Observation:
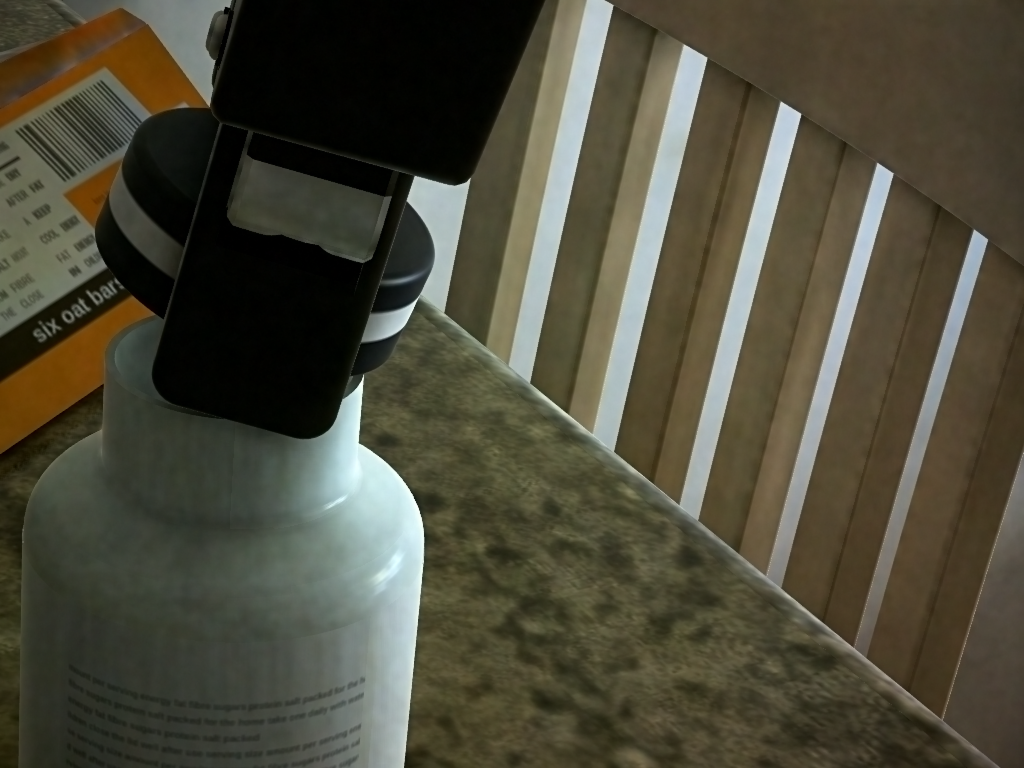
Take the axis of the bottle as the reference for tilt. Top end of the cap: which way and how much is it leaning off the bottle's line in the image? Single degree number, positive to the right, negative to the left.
19°

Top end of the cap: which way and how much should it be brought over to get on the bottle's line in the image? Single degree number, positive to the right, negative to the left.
-19°

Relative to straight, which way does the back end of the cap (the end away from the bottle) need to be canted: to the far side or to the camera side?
Far side

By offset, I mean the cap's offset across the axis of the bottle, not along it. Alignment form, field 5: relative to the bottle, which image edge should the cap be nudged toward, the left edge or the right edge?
Left edge

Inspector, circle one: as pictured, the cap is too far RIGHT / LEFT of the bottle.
Right

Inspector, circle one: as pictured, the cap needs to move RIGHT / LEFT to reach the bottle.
Left

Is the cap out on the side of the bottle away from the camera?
Yes

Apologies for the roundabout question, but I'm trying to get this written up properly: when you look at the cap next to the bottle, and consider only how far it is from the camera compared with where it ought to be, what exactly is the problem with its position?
It's too far from the camera
